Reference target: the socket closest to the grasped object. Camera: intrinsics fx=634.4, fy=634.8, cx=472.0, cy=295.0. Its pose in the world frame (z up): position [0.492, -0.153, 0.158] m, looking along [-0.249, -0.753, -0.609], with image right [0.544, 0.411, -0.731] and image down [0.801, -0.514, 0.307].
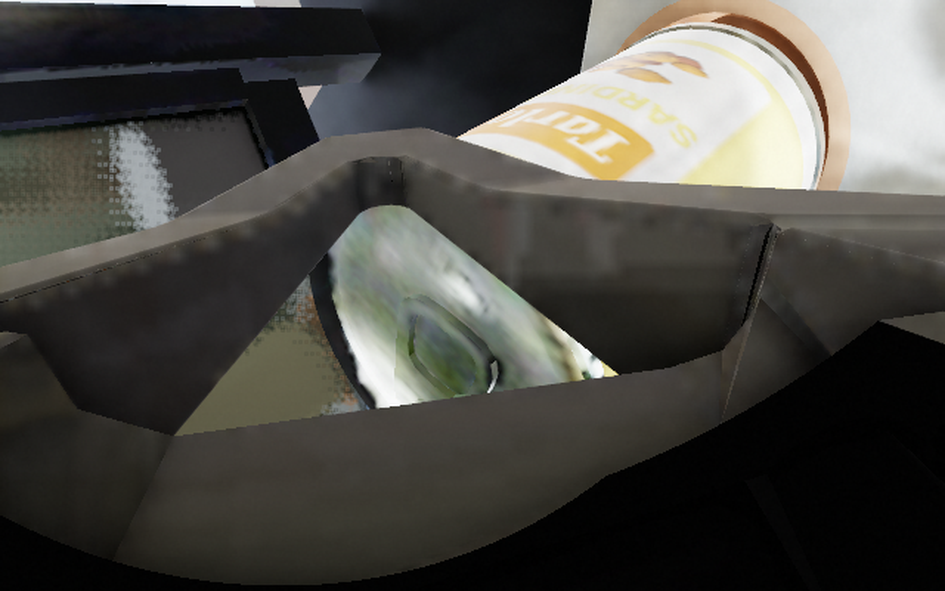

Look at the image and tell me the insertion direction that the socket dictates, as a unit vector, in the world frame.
[0.00, 0.00, -1.00]
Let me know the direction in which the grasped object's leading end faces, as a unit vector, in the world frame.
[-0.20, 0.05, -0.98]
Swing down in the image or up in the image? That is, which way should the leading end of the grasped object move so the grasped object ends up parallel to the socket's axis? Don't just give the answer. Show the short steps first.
Leading end at (694,148)
50 mm back along its center line: (576,245)
If it were straight, that would be at (547,195)
The difference has a component of 55.9 px down in the image
At about 5.67 px/mm, that's 55.9 / 5.67 = 9.9 mm
Its rear end leans asin(9.9 / 50) = 11° that way, so its leading end points up in the image
Answer: down
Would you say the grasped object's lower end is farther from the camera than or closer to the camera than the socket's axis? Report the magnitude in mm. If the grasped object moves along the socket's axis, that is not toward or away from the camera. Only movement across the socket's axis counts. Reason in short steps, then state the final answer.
Leading end at (694,148), socket at (702,141)
Gap along the axis ≈ 11.0 mm
Pushed straight in, it lands at (718,140)
Its miss has a component of 16.0 px closer to the camera
Scale that way ≈ 4.0 px/mm
Offset = 16.0 / 4.0 = 4.0 mm
Answer: 4.0 mm closer
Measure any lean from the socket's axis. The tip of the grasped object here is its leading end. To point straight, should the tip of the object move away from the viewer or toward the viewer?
toward
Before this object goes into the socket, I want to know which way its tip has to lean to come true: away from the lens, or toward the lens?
Toward the lens
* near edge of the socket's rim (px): (825,102)
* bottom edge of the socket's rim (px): (731,254)
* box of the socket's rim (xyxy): [604, 12, 828, 255]
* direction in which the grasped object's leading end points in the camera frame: [0.63, -0.48, 0.61]
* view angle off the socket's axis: 30°
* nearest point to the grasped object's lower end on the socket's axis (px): (677,149)
